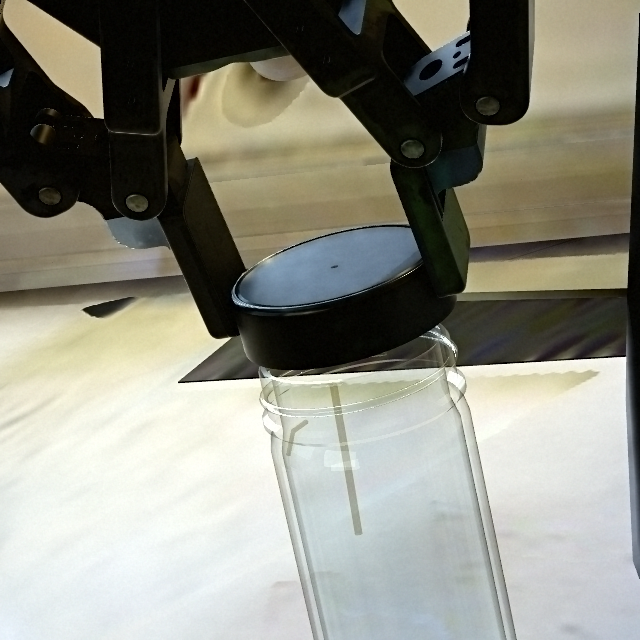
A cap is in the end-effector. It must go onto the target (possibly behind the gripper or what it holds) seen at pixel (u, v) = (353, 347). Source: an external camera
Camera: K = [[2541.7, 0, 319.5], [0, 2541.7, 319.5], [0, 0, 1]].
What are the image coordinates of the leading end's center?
x=350, y=323
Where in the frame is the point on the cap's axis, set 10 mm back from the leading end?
x=339, y=283
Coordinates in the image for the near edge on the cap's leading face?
x=358, y=361
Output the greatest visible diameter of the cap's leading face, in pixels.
220 px
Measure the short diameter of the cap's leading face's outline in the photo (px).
74 px
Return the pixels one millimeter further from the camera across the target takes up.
1.4
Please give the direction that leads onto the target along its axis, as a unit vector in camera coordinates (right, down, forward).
[0.19, 0.94, 0.30]
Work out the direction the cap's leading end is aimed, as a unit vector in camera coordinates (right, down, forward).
[0.26, 0.91, 0.33]
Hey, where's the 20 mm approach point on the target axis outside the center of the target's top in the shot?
x=336, y=265
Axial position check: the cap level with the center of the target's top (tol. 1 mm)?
no
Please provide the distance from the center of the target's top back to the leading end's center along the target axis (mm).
5.8 mm
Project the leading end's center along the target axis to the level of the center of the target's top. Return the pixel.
x=355, y=347
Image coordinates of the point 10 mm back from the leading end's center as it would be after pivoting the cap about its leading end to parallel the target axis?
x=342, y=281
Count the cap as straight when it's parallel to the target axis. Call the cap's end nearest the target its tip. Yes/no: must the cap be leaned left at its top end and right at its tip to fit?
no
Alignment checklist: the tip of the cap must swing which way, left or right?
left
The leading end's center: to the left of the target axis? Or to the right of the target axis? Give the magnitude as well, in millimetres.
right, 0.6 mm
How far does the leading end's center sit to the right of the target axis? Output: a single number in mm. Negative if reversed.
0.6
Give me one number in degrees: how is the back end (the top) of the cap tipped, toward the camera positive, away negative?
+2°
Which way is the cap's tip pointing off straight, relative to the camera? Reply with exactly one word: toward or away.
away
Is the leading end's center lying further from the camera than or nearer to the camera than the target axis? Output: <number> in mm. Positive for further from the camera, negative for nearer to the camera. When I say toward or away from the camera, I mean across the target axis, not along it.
0.2
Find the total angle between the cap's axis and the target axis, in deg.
5°
